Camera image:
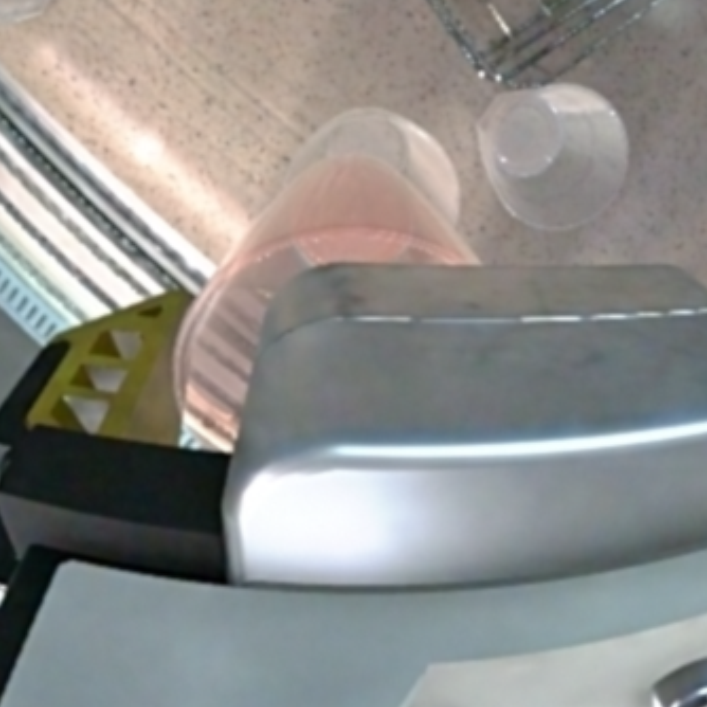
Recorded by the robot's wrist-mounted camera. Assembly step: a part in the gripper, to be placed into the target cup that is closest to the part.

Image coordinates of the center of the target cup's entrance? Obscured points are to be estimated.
x=371, y=203
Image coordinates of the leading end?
x=350, y=216
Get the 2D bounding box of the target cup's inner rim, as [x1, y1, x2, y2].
[287, 119, 455, 282]
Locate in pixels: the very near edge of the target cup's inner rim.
x=370, y=118
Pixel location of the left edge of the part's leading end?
x=285, y=217
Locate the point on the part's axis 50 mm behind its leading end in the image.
x=350, y=257
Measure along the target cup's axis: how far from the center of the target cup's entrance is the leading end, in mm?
Unclear from this far: probably 0 to 22 mm. A closer look would help.
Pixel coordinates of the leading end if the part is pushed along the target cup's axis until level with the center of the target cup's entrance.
x=351, y=211
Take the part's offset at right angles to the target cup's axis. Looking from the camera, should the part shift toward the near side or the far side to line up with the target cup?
Near side
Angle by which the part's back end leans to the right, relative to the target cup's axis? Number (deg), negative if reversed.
1
